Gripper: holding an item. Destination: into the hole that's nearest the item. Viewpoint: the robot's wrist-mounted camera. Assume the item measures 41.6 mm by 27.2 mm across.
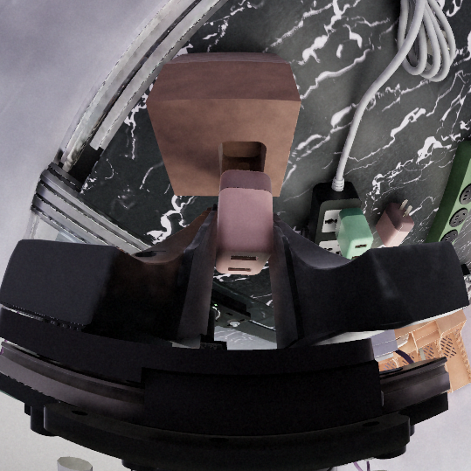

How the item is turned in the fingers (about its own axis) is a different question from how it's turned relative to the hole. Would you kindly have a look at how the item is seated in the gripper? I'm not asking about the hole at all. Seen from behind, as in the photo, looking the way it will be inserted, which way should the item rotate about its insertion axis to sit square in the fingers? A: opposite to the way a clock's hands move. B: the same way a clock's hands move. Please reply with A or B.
A
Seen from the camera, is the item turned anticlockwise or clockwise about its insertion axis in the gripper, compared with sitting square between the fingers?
Clockwise
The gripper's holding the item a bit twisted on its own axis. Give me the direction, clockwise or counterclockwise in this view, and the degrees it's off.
Clockwise, 8°
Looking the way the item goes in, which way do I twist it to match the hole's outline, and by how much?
Counterclockwise, 6°
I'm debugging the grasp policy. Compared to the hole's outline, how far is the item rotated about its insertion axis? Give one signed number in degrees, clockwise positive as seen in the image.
6°
